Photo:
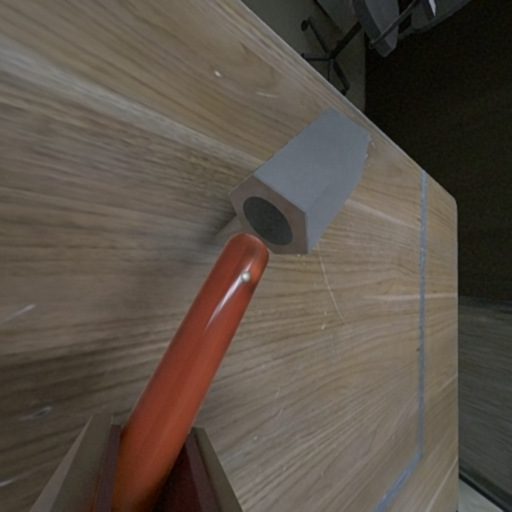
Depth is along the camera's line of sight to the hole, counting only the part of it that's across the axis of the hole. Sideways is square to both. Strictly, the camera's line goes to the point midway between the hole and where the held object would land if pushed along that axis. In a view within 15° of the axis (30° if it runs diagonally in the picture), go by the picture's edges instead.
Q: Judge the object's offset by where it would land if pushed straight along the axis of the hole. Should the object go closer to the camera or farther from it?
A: Closer
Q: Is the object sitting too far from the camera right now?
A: Yes
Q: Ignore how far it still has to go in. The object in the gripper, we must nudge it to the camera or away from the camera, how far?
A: To the camera, 2 mm.
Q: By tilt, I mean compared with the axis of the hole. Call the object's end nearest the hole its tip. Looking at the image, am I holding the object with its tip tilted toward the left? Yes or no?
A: Yes
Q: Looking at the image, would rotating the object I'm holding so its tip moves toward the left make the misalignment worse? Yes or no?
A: Yes
